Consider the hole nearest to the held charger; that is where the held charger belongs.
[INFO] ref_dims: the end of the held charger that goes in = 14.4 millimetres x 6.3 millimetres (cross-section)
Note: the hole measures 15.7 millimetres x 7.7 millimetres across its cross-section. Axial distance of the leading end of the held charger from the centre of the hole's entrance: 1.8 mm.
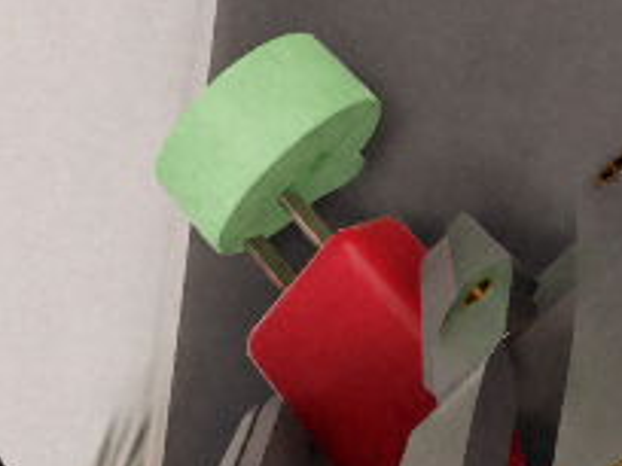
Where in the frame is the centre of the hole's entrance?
(301,179)
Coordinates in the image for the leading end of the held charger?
(268,216)
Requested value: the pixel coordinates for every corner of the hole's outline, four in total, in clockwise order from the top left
(319,151), (333,151), (284,205), (269,208)
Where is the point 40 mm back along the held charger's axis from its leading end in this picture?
(406,378)
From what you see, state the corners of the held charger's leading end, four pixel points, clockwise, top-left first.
(279,193), (297,190), (258,238), (240,243)
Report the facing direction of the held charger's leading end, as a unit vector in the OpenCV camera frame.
[-0.62, -0.69, 0.38]
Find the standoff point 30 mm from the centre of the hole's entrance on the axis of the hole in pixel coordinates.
(406,290)
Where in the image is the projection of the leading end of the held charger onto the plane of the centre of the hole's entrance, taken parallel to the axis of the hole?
(262,210)
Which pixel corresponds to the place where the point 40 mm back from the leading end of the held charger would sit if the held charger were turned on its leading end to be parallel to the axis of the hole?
(412,374)
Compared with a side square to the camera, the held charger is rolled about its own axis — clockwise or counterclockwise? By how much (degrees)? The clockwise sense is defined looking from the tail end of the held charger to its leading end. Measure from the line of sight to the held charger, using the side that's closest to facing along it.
counterclockwise, 32°
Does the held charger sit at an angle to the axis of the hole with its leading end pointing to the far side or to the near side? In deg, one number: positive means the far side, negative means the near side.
4
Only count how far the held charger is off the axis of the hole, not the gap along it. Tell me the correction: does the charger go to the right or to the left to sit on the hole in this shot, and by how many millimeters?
To the right, 9.9 millimeters
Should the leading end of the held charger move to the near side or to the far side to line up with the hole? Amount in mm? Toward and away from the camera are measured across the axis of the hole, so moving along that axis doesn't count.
Hard to tell from this view: somewhere between 6.0 mm to the near side and 5.0 mm to the far side. A closer look or another angle would help.
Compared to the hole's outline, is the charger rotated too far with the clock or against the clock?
against
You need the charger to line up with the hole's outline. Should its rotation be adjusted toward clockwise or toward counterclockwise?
It should be adjusted toward clockwise.
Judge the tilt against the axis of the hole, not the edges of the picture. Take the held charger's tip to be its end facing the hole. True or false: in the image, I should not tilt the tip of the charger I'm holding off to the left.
False
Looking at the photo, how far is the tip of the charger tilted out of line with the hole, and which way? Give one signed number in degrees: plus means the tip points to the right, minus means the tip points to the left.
2°
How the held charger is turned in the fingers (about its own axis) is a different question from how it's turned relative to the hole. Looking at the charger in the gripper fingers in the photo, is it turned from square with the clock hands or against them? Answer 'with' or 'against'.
against
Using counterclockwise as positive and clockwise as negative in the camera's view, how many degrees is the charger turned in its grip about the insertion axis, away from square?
+15°
